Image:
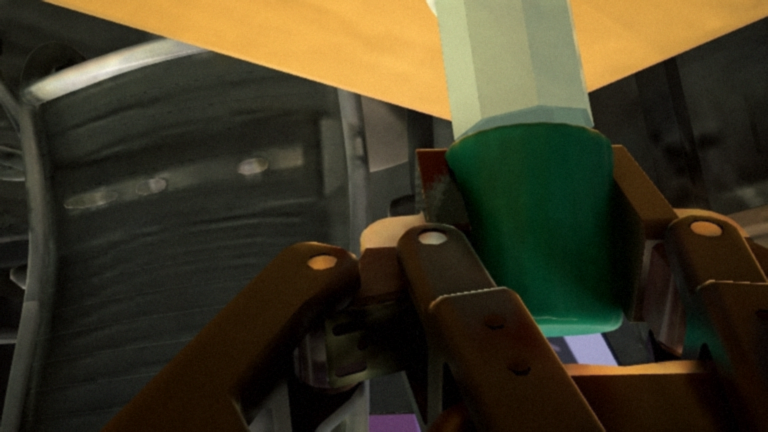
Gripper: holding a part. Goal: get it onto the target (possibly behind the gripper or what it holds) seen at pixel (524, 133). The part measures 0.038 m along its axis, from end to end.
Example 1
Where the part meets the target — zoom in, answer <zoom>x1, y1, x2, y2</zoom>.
<zoom>350, 40, 700, 390</zoom>
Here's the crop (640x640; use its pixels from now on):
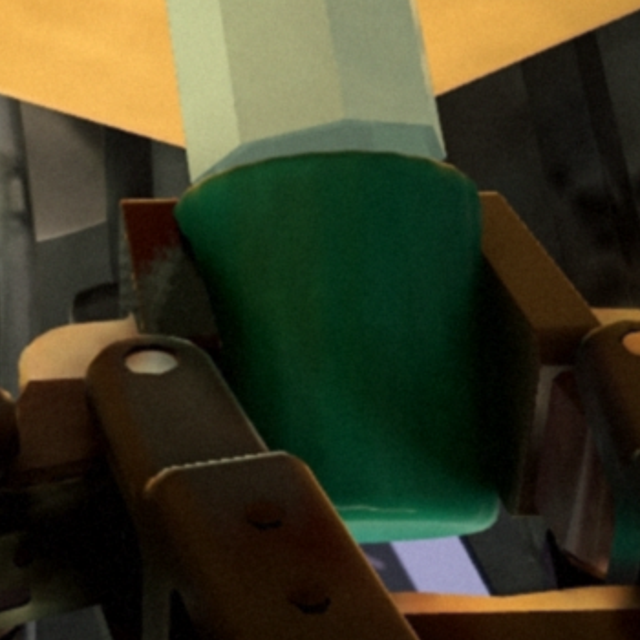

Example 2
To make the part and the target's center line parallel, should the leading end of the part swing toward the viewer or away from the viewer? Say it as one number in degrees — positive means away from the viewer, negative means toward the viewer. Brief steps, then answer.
Leading end at (322, 197)
30 mm back along its center line: (336, 457)
If it were straight, that would be at (367, 454)
The difference has a component of 0.2 px away from the viewer
At about 1.31 px/mm, that's 0.2 / 1.31 = 0.2 mm
Its rear end leans asin(0.2 / 30) = 0° that way
Answer: 0

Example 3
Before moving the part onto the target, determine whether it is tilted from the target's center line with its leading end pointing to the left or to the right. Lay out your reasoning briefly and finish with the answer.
Leading end at (322, 197)
30 mm back along its center line: (336, 457)
If it were straight, that would be at (367, 454)
The difference has a component of 31.0 px to the left
At about 9.28 px/mm, that's 31.0 / 9.28 = 3.3 mm
Its rear end leans asin(3.3 / 30) = 6° that way, so its leading end points to the right
Answer: right

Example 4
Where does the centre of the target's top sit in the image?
(318, 171)

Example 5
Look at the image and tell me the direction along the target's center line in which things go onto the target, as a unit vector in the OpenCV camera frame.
[-0.11, -0.96, 0.26]

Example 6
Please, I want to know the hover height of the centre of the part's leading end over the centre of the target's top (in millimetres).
2.3 mm

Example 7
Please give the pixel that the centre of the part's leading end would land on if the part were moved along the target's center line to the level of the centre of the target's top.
(319, 178)
